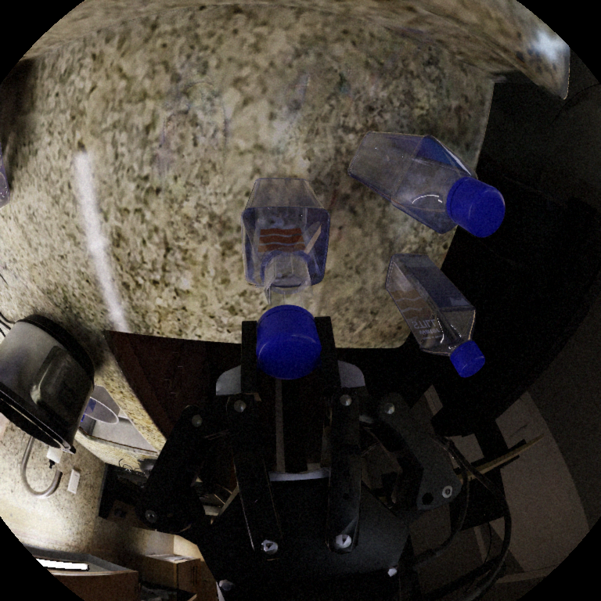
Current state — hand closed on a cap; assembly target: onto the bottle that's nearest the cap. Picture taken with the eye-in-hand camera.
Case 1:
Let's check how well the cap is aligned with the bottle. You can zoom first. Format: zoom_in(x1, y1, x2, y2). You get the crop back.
zoom_in(190, 210, 360, 380)
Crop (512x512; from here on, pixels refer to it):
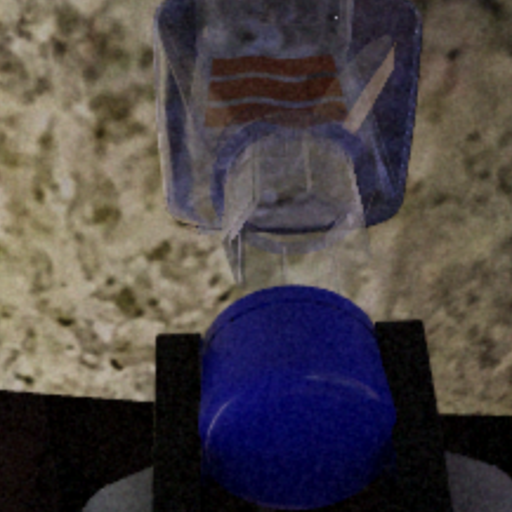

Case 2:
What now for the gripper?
Tilt the cap's tail end 4.8° further from the camera, pivoting on its leading end. Move the cap 2.8 mm to the right and 15.9 mm nearer to the camera. Then slide it straight on.
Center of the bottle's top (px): (298, 250)
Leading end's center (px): (291, 361)
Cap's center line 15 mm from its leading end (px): (296, 420)
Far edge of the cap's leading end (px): (297, 426)
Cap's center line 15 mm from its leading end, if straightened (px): (295, 425)
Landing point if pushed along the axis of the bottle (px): (288, 322)
